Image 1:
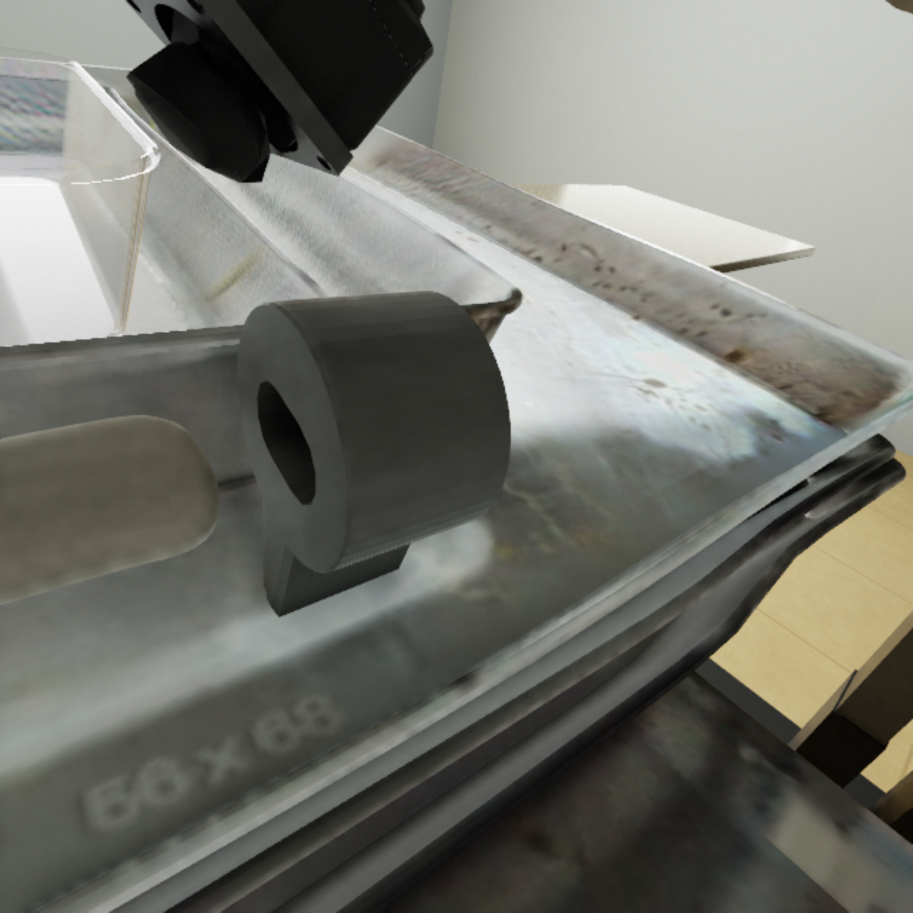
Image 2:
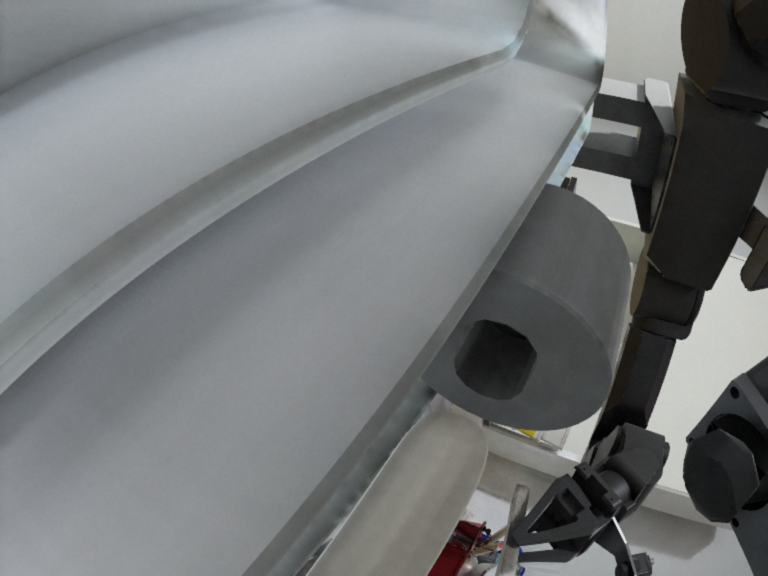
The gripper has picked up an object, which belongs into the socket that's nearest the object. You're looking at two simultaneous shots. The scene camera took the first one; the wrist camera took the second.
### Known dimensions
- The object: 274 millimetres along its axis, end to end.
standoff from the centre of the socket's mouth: 14.7 mm
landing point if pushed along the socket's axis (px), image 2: (489, 371)
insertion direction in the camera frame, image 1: [0.80, -0.22, 0.56]
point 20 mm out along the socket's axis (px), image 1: (167, 467)
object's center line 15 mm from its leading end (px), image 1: (105, 497)
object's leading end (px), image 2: (460, 427)
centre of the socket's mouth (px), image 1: (284, 442)
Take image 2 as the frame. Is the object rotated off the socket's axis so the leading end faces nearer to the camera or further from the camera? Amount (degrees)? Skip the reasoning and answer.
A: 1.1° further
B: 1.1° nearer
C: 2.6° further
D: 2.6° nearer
D
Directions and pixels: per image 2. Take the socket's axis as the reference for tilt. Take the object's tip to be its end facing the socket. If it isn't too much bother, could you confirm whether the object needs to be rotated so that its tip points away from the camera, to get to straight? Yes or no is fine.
Yes
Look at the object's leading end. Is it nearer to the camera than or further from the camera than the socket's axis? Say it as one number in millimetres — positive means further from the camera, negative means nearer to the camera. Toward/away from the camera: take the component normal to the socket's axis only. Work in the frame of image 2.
2.8
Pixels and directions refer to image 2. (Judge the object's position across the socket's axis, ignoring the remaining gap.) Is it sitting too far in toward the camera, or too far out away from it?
Too far out away from it
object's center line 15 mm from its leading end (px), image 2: (422, 493)
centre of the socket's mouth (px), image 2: (492, 364)
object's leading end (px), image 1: (206, 470)
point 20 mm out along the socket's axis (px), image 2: (450, 444)
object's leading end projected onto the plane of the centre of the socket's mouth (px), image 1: (290, 452)
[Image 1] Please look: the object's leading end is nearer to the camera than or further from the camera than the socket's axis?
nearer
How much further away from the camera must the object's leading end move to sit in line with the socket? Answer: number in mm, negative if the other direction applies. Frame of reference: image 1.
2.0
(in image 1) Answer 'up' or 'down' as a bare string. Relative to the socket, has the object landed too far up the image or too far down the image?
down
